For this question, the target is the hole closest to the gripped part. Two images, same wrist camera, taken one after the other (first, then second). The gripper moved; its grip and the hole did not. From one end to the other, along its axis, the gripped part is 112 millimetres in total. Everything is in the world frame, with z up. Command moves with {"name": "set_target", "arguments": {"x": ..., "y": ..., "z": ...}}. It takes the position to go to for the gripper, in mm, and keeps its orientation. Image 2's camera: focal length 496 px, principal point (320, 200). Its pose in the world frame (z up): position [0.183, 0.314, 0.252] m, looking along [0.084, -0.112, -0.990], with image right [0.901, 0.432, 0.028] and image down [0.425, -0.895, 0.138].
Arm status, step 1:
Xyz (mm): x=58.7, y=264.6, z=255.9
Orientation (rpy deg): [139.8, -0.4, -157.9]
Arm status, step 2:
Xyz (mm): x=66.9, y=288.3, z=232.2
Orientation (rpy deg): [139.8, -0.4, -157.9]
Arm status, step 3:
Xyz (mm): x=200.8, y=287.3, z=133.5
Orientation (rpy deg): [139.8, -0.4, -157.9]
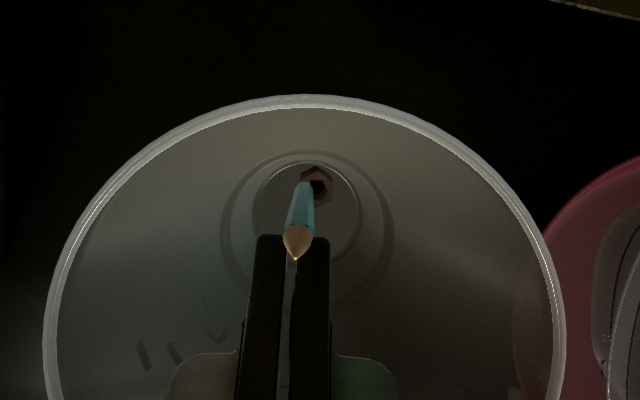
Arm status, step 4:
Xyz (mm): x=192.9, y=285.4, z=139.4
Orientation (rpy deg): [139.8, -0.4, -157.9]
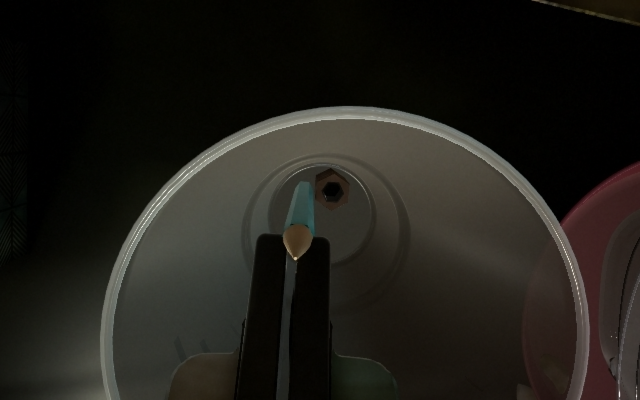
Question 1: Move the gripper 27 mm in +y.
{"name": "set_target", "arguments": {"x": 192.9, "y": 312.4, "z": 139.4}}
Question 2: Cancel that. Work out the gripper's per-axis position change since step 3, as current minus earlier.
x=-7.9, y=-1.9, z=5.9
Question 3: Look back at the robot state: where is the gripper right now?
x=192.9, y=285.4, z=139.4
